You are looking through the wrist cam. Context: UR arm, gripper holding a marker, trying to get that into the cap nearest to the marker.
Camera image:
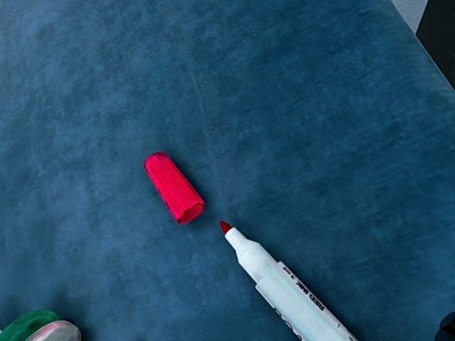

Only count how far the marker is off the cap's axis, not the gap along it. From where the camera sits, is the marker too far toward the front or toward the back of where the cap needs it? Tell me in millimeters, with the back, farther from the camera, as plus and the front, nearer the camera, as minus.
-4.2 mm
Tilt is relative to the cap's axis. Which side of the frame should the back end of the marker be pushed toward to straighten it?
Left
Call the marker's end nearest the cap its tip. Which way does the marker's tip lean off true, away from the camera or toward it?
Away
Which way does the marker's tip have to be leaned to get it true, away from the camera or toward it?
Toward
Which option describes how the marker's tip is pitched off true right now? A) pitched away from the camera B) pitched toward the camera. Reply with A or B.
A
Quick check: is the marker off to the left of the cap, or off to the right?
It's off to the right.
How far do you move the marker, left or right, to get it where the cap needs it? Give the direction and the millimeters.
9.0 mm left
